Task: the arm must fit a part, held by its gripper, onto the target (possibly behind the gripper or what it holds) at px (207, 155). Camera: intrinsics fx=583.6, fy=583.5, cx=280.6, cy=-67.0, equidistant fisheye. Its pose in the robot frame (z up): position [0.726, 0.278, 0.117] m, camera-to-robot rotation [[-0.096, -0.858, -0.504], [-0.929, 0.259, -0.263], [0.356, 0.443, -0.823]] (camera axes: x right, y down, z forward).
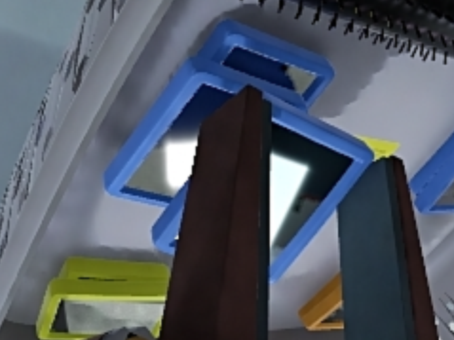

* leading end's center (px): (260, 189)
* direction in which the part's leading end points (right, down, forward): [-0.29, -0.20, 0.93]
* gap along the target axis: 15.3 mm
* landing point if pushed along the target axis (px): (242, 151)

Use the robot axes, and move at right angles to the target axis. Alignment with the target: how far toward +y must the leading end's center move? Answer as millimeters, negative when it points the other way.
10.2

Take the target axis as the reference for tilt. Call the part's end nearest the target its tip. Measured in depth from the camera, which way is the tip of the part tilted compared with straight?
Away from the camera

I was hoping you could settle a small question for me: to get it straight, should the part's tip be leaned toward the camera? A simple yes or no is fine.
Yes

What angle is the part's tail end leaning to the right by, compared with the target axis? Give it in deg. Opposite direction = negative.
0

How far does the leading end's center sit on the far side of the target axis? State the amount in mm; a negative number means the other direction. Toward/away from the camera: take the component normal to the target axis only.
4.1

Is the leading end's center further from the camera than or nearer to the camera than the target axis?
further

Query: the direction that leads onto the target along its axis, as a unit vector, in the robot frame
[0.00, 0.00, -1.00]

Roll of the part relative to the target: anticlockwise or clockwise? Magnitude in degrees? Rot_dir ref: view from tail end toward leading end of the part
clockwise, 2°

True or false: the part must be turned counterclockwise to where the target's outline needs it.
True

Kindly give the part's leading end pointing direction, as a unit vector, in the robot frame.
[-0.27, -0.02, -0.96]

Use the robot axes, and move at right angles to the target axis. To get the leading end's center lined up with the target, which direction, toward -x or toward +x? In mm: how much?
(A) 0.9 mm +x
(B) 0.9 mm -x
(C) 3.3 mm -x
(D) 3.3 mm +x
D
